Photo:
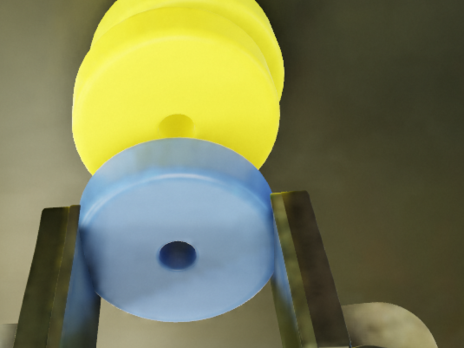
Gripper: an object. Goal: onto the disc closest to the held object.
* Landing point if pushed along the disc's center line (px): (175, 206)
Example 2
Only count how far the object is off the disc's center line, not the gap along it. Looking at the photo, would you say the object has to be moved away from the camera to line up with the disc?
No
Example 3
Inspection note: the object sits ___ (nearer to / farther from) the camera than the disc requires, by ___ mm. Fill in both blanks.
Farther from, 17 mm
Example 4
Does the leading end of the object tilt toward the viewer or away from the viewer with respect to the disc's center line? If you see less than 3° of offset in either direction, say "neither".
neither
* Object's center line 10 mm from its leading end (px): (177, 252)
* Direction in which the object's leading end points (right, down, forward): [0.00, -0.67, 0.75]
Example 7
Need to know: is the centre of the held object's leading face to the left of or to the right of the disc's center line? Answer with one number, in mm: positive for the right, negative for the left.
-2
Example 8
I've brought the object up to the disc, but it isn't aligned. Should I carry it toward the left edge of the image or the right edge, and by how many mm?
The right edge, 2 mm
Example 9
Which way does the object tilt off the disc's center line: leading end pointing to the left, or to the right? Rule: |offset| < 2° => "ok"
Right
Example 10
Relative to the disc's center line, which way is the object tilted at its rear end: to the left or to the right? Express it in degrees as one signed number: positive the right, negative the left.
-3
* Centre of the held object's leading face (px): (176, 216)
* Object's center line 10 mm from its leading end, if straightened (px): (180, 252)
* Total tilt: 3°
